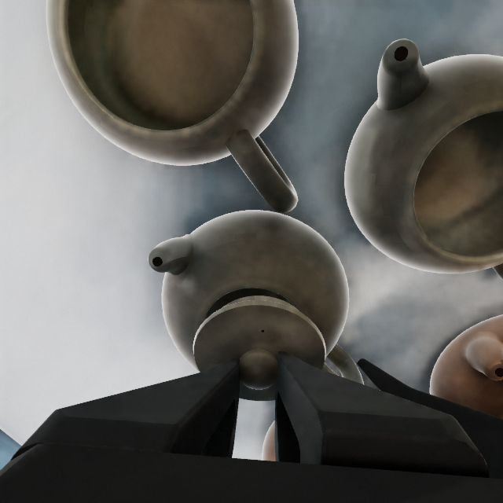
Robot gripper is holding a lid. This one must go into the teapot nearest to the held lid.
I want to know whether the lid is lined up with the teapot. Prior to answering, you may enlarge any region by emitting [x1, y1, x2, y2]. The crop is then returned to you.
[160, 210, 360, 410]
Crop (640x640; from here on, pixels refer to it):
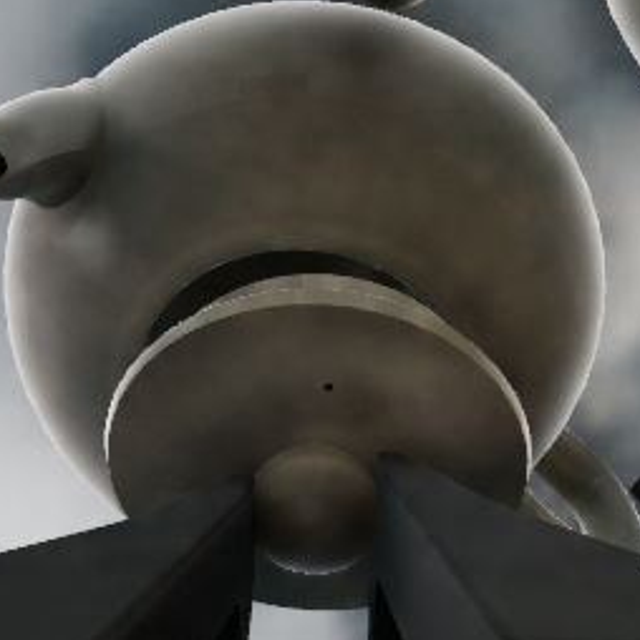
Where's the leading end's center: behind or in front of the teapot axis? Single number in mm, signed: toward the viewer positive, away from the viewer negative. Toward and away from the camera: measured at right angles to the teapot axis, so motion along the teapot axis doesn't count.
5.5
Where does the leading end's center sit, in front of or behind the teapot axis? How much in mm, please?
In front, 5.5 mm
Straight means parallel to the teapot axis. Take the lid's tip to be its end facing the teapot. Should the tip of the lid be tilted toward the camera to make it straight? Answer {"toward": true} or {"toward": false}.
{"toward": false}
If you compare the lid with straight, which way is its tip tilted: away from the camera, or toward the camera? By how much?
Toward the camera, 6.8 degrees
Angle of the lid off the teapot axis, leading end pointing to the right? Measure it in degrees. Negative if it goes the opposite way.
0.4
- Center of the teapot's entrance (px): (297, 397)
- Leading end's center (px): (318, 401)
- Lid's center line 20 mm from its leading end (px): (312, 542)
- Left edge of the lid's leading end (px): (158, 391)
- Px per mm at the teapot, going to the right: 8.3
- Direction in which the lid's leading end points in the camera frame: [0.05, -0.49, 0.87]
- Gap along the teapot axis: 8.3 mm
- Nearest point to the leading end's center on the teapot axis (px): (294, 440)
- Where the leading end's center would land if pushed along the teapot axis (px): (320, 359)
